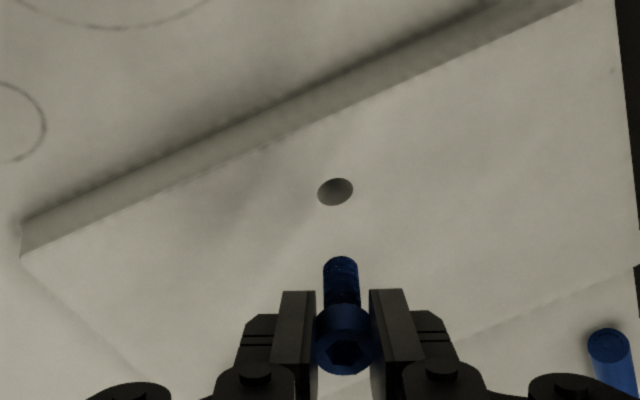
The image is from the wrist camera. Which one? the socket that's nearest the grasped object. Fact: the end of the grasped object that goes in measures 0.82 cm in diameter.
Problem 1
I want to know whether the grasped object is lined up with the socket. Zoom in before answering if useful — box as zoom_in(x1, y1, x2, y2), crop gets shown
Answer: zoom_in(190, 140, 450, 400)
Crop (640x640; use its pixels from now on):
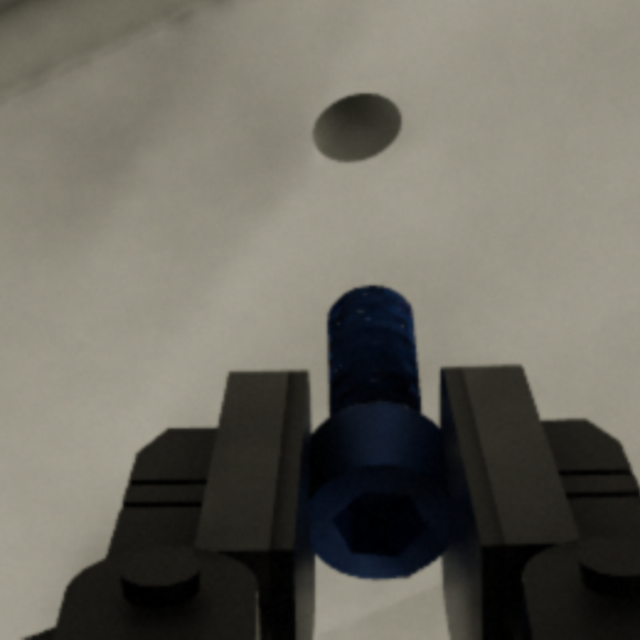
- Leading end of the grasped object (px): [370, 317]
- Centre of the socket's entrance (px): [357, 129]
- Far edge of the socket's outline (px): [367, 159]
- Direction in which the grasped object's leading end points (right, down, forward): [0.00, -0.51, 0.86]
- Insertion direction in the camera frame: [-0.22, -0.66, 0.72]
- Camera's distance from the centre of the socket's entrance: 19.0 cm
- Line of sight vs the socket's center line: 44 degrees
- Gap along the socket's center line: 21 mm
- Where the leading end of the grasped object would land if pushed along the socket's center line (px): [322, 171]
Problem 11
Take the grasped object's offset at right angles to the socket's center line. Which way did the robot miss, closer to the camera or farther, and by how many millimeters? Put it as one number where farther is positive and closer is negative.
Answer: +4 mm
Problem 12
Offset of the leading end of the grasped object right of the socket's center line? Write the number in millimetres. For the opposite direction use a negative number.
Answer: -5
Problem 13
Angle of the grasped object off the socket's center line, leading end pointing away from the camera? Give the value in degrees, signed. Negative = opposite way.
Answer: 15
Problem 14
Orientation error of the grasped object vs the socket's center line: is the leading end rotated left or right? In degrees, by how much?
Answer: 9 degrees right
